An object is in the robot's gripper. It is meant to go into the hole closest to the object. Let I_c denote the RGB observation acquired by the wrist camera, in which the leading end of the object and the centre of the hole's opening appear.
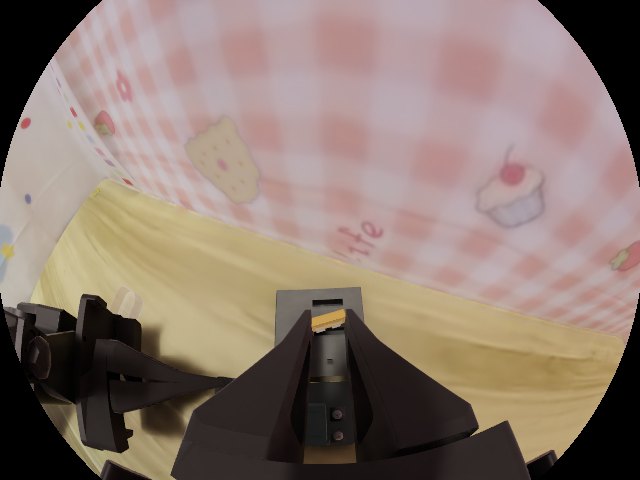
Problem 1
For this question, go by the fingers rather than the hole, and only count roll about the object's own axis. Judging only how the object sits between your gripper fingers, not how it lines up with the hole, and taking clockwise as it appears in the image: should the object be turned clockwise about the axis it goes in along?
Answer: Yes
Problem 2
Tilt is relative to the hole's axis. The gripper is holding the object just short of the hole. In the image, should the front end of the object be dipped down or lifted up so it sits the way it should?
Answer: up
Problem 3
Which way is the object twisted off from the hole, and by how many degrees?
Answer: Counterclockwise, 15°
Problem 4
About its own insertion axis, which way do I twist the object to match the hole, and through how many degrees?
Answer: Clockwise, through 15 degrees.
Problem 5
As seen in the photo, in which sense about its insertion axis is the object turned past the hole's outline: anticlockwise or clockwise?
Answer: anticlockwise
